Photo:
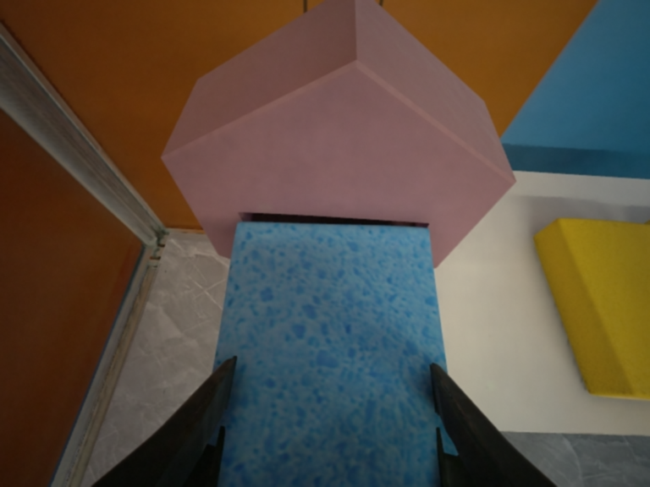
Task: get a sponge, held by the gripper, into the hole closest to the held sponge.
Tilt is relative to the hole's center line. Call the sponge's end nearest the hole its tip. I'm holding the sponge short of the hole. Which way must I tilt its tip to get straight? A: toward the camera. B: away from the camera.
B
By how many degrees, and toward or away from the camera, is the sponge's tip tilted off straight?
6 degrees, toward the camera.
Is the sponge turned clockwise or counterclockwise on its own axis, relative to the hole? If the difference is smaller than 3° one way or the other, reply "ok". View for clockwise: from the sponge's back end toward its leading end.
counterclockwise
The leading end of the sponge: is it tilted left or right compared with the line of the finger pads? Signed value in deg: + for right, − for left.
0
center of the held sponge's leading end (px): (331, 230)
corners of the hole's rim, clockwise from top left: (238, 210), (430, 223), (417, 242), (246, 232)
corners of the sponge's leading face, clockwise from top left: (238, 219), (428, 224), (417, 240), (247, 235)
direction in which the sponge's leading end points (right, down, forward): [0.03, -0.91, 0.41]
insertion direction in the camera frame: [0.04, -0.86, 0.50]
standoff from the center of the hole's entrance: 1 mm
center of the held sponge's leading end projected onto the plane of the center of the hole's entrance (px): (331, 227)
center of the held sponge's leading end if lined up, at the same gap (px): (333, 230)
